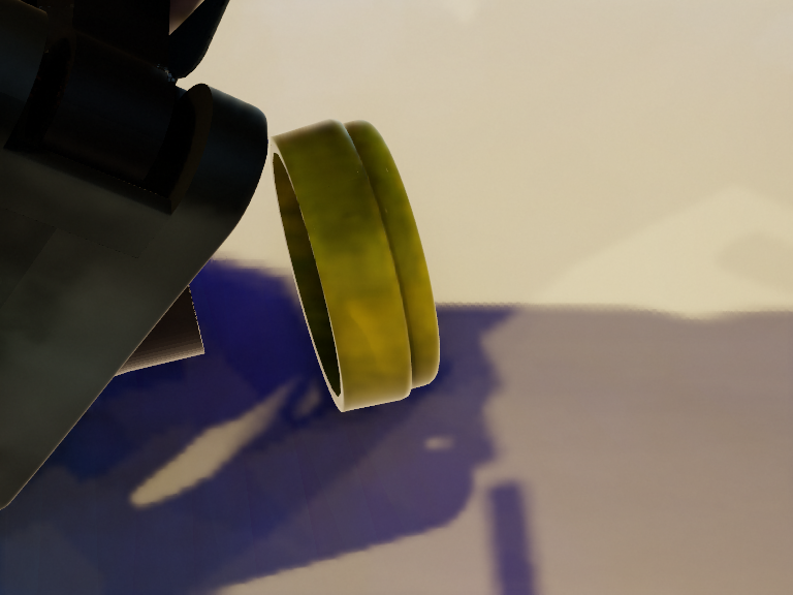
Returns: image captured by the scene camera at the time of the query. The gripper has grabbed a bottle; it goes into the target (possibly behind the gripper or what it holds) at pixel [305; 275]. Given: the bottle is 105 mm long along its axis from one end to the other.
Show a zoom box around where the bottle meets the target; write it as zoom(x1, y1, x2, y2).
zoom(0, 0, 490, 490)
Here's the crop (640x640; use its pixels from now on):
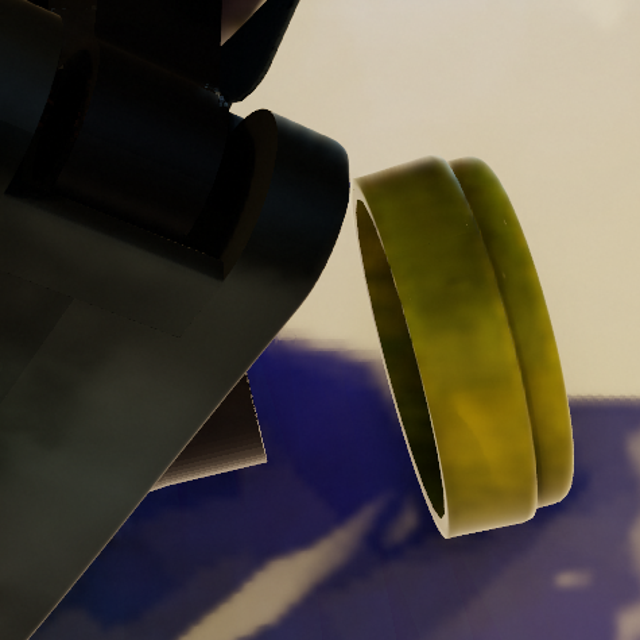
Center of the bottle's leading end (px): (235, 327)
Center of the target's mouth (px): (398, 359)
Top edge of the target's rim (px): (357, 198)
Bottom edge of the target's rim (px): (440, 519)
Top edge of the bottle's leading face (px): (204, 192)
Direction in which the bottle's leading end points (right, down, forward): [0.96, -0.23, 0.14]
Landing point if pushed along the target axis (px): (370, 293)

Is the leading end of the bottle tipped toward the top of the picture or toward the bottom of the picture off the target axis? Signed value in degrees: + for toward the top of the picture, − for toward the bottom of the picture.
-1.5

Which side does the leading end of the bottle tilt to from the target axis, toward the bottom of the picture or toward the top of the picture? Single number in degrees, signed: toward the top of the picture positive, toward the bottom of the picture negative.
-1.5

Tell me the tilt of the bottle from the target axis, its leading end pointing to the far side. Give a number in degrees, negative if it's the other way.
-0.8

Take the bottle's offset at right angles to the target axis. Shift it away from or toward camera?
Toward

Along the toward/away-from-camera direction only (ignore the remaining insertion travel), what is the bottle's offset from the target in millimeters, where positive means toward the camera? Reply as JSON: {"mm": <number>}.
{"mm": -13}
